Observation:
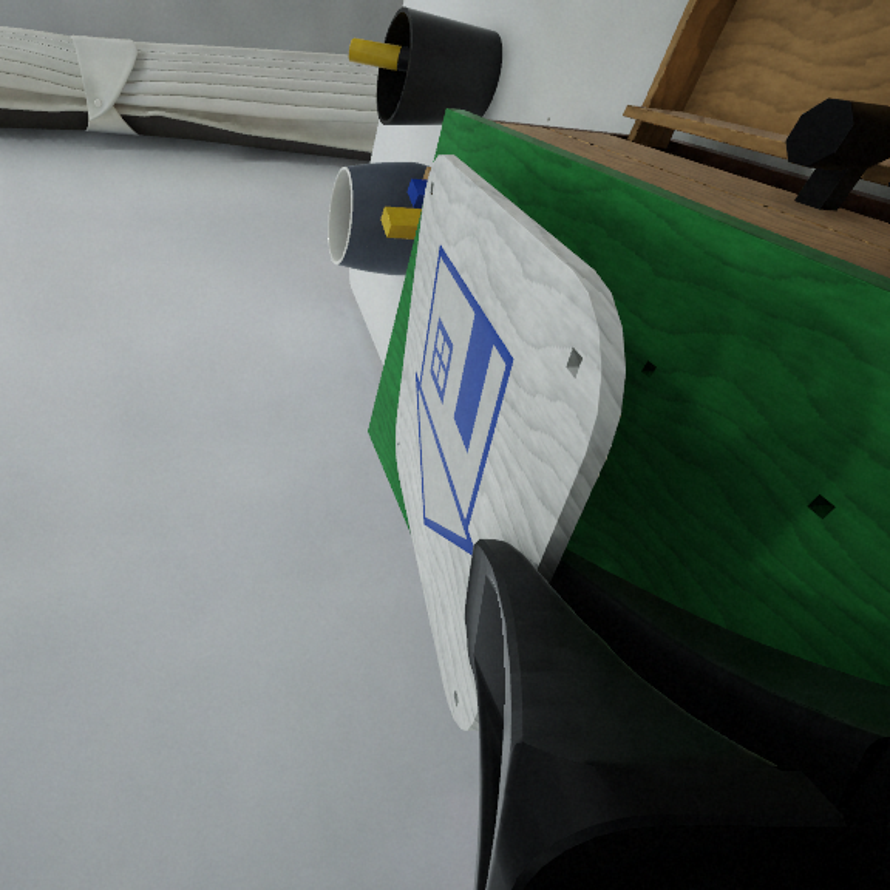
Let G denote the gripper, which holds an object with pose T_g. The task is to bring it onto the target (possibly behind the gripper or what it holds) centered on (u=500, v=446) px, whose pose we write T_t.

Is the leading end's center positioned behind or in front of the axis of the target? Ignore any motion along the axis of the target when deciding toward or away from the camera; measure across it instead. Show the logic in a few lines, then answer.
Leading end at (454, 423), target at (500, 446)
Gap along the axis ≈ 27.3 mm
Pushed straight on, it lands at (535, 422)
Its miss has a component of 35.1 px toward the viewer
Scale that way ≈ 1.83 px/mm
Offset = 35.1 / 1.83 = 19.2 mm
Final answer: in front

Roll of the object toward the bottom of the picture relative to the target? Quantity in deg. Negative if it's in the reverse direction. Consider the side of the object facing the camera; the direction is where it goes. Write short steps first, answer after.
Across its leading end, its midline runs from (426, 561) to (502, 194)
Matched to the target, that would run from (425, 557) to (505, 196)
So it's rolled about 2° toward the top of the picture
Final answer: -2

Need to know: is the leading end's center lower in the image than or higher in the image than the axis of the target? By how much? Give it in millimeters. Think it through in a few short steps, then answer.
Leading end at (454, 423), target at (500, 446)
Gap along the axis ≈ 27.3 mm
Pushed straight on, it lands at (535, 422)
Its miss has a component of 23.5 px toward the top of the picture
Scale that way ≈ 3.03 px/mm
Offset = 23.5 / 3.03 = 7.8 mm
Final answer: 7.8 mm higher

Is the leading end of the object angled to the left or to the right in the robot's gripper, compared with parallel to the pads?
right

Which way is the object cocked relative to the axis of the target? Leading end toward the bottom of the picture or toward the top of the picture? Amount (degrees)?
1 deg down

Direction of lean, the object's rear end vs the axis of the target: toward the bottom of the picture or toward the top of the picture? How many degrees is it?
1 deg up

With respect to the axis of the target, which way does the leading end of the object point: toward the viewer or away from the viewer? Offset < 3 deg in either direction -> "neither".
toward
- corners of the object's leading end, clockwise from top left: (441, 143), (666, 328), (471, 757), (400, 448)
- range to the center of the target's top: 19.5 cm
